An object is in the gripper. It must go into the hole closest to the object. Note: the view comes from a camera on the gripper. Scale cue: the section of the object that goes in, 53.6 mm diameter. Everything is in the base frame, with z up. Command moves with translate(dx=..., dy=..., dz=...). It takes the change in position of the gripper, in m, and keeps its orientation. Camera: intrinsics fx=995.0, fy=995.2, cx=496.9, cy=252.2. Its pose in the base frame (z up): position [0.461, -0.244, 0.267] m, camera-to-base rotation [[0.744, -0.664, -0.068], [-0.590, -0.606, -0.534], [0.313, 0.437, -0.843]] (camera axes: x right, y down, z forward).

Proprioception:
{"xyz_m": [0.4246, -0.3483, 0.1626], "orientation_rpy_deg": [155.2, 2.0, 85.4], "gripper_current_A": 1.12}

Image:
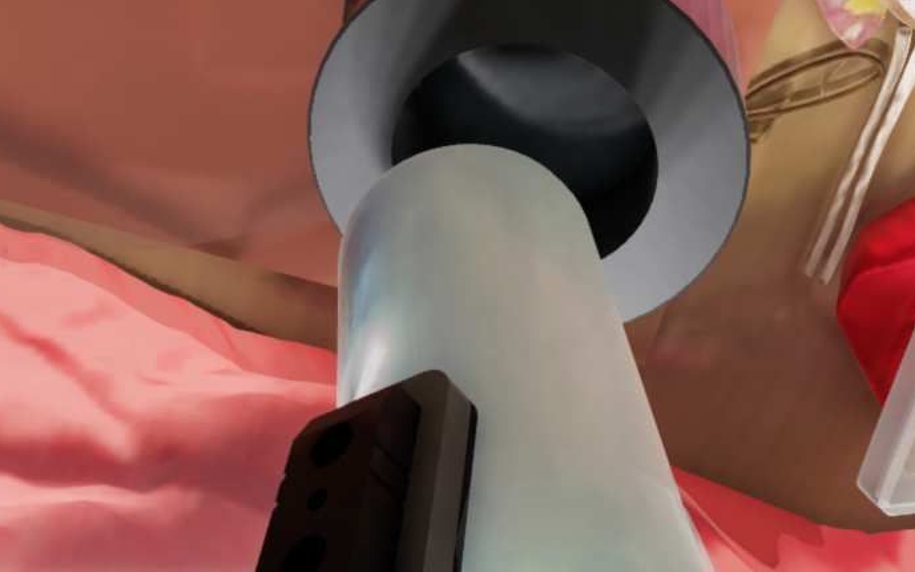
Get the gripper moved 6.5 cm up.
translate(dx=0.0000, dy=0.0000, dz=0.0650)
